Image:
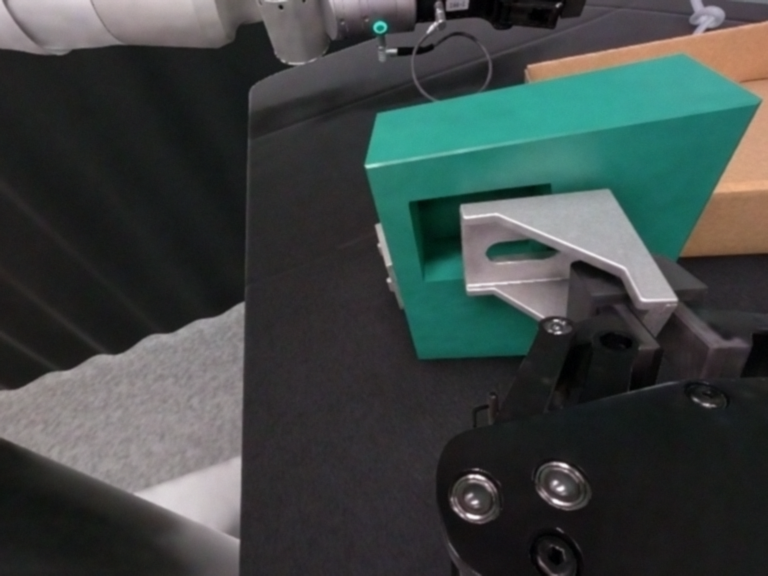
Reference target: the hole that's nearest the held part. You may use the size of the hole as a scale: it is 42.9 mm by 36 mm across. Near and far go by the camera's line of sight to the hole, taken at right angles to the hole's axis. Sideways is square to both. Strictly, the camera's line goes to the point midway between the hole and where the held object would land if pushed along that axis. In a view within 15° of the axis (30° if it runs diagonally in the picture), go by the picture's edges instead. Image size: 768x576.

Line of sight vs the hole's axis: 41°

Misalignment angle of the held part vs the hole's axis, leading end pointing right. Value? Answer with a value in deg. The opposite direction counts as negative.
1

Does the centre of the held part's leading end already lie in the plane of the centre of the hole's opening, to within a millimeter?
Yes
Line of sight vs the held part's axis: 43°

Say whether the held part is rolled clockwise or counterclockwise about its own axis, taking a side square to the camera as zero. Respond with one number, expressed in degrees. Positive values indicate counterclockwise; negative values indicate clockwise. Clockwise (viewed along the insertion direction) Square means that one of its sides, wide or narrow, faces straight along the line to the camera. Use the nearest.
-16
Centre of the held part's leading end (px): (526, 236)
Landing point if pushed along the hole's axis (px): (526, 235)
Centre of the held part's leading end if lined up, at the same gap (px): (481, 240)
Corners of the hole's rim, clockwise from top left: (407, 201), (560, 180), (545, 271), (423, 282)

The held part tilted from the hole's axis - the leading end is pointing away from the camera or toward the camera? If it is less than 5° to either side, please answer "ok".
ok
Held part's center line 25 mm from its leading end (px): (544, 297)
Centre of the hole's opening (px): (481, 239)
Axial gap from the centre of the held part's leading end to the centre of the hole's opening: 0.8 mm
